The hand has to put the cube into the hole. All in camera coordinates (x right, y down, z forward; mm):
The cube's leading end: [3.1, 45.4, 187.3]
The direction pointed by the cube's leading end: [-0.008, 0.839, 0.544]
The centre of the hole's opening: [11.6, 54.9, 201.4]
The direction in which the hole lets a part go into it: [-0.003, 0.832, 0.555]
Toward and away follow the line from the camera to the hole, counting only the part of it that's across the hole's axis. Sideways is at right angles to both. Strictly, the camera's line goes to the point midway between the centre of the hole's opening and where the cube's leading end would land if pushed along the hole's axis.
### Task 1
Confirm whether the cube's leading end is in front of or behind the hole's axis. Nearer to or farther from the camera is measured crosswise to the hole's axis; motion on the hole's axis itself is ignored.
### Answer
in front
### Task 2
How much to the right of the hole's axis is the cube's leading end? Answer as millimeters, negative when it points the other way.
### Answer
-8.2
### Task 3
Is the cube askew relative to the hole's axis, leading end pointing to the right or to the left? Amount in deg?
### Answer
0.2 degrees left
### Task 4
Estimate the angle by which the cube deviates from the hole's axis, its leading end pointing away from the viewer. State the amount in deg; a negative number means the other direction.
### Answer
-0.7
